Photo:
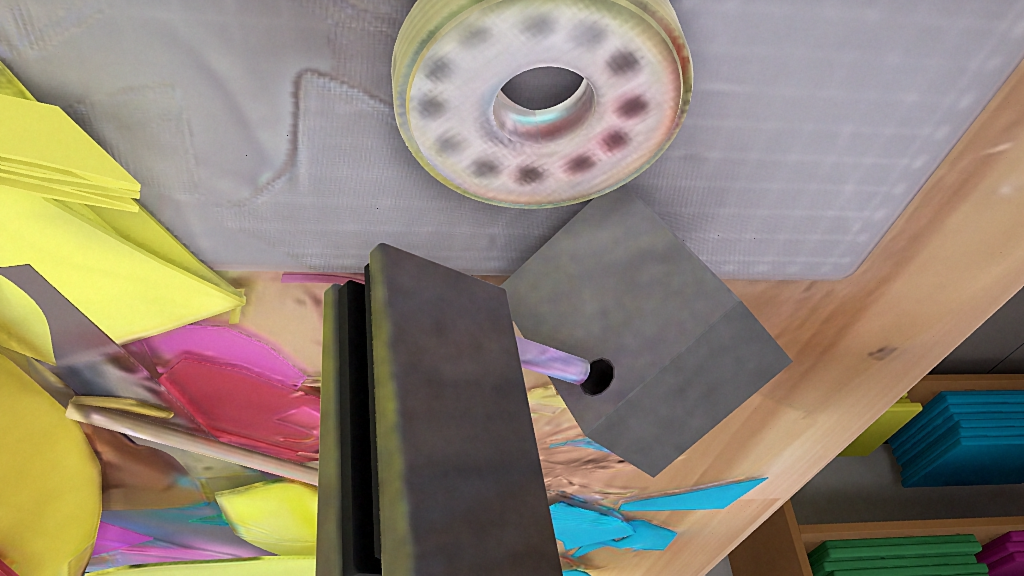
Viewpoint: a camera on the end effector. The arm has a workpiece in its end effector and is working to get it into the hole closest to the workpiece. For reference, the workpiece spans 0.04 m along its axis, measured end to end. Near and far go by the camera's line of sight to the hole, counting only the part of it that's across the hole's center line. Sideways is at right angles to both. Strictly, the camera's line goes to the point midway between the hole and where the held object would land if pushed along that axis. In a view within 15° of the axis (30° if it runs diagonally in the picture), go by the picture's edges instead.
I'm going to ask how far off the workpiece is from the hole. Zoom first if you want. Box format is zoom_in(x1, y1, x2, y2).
zoom_in(470, 280, 610, 420)
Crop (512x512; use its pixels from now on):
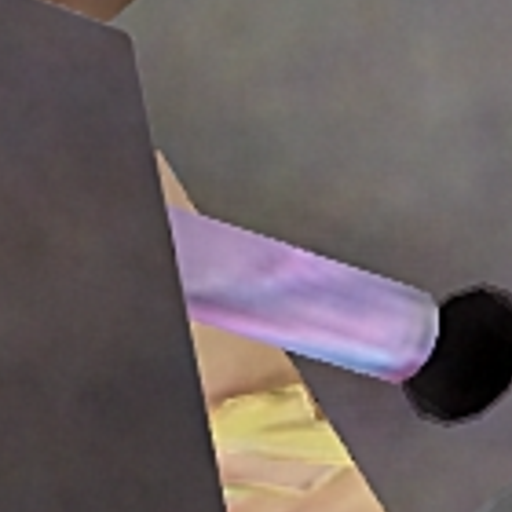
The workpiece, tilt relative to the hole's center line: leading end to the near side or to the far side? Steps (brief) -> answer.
If it were straight, the workpiece would be seen about 39° from end-on
It's seen about 45° from end-on
Its back end leans 45 - 39 = 6° to the far side, so its leading end points to the near side
So: near side
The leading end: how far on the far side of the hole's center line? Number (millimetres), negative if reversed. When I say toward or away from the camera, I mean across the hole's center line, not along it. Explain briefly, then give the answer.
Leading end at [405, 336], hole at [465, 354]
Gap along the axis ≈ 1.4 mm
Pushed straight in, it lands at [417, 344]
Its miss has a component of 44.5 px to the far side
Scale that way ≈ 13.14 px/mm
Offset = 44.5 / 13.14 = 3.4 mm
So: +3.4
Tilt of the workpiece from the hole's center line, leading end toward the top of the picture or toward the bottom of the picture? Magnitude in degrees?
12 deg up
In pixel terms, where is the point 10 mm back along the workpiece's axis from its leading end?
[290, 297]
